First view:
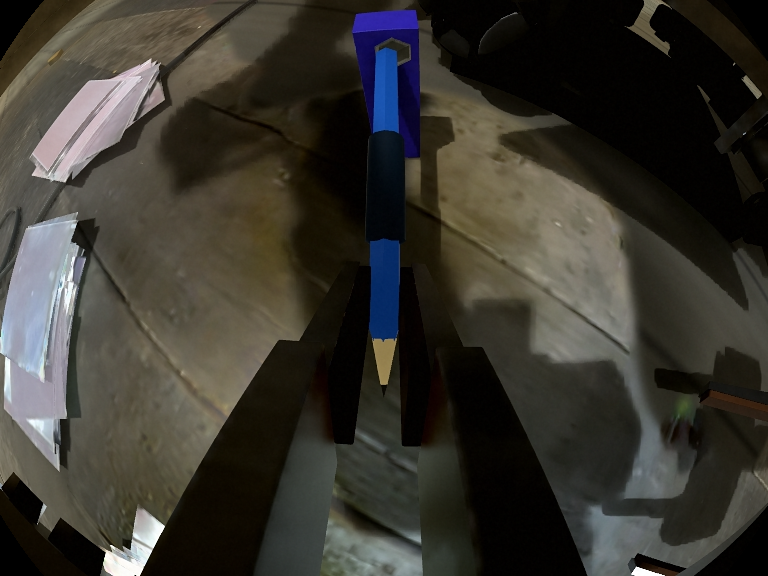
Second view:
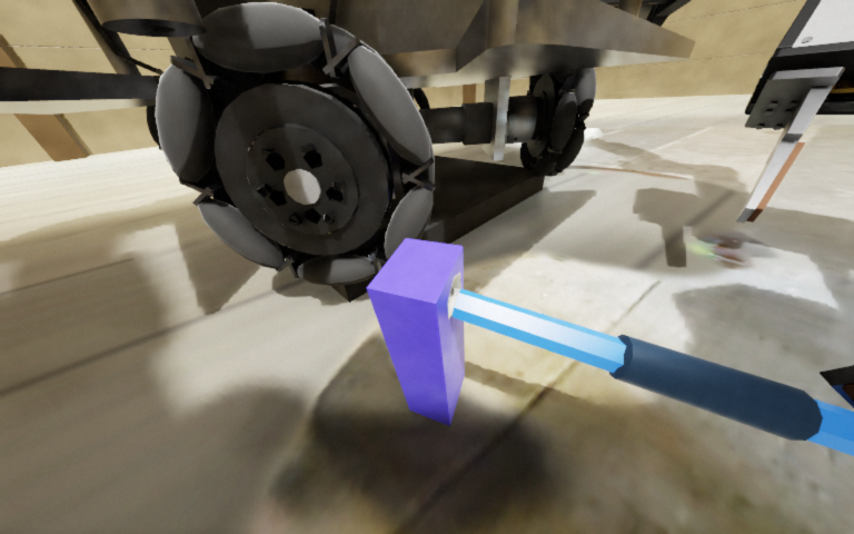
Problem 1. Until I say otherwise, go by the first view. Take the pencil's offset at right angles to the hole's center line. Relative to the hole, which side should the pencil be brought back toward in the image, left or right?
Right
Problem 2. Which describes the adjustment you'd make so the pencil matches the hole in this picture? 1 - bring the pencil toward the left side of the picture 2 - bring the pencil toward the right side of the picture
2
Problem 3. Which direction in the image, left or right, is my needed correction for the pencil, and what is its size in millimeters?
Right, 2.5 mm
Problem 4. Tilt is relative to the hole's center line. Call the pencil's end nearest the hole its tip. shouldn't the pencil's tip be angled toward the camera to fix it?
no
